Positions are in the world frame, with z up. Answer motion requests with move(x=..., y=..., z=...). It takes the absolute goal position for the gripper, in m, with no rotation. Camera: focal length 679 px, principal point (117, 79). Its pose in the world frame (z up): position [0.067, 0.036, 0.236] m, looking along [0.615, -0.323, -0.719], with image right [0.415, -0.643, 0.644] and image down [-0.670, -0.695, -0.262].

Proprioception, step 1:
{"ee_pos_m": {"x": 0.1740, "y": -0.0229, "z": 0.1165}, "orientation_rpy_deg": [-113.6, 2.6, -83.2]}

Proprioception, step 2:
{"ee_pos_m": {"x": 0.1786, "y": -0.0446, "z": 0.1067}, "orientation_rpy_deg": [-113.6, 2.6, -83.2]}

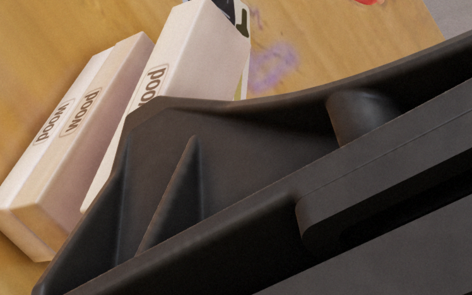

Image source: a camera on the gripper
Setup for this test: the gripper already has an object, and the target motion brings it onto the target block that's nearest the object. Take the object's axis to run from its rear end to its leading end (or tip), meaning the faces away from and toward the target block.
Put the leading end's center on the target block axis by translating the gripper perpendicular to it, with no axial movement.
move(x=0.1789, y=-0.0443, z=0.1067)
